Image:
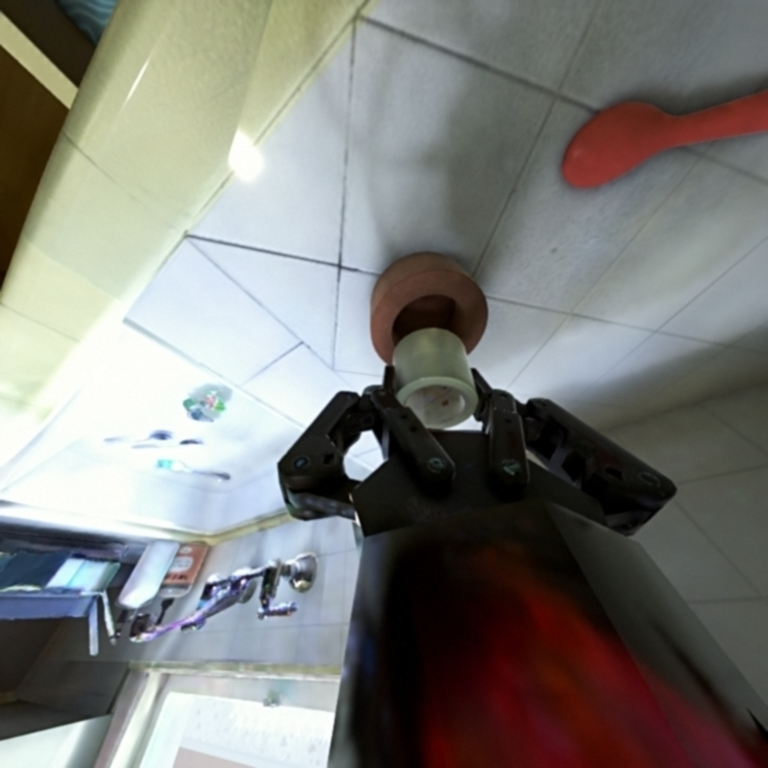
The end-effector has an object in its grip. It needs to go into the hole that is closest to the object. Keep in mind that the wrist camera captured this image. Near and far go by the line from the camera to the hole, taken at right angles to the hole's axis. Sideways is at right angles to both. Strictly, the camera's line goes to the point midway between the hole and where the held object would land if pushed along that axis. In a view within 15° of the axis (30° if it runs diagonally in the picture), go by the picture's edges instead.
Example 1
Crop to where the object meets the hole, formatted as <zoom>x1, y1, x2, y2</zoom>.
<zoom>340, 250, 510, 420</zoom>
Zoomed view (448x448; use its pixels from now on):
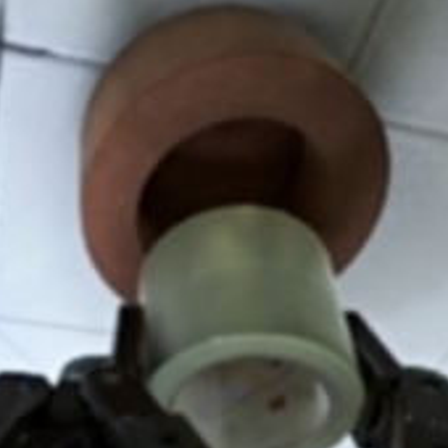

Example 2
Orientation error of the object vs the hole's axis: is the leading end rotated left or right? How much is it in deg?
7° right

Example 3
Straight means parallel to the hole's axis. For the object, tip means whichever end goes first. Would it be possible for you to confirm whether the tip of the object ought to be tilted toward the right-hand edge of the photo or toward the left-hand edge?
It ought to be tilted toward the left-hand edge.

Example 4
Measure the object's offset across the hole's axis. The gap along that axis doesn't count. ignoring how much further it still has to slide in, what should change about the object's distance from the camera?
make it closer

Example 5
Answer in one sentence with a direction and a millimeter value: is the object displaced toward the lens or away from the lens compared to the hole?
It is displaced 17 mm away from the lens.

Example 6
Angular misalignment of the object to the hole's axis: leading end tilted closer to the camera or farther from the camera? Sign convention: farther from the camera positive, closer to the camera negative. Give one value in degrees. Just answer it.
0

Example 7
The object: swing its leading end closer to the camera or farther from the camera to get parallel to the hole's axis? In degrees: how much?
0°

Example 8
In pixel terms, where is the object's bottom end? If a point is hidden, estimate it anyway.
[232, 286]

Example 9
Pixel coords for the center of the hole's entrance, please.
[233, 215]

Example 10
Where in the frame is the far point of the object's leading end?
[254, 348]

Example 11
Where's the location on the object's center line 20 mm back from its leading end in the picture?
[238, 333]

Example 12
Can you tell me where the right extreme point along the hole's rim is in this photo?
[333, 177]

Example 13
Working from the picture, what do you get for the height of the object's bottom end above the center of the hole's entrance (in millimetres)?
10

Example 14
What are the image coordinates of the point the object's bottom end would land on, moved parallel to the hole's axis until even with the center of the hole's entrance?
[226, 266]

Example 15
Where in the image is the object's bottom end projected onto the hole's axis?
[240, 234]

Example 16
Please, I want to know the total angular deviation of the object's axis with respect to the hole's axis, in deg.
7
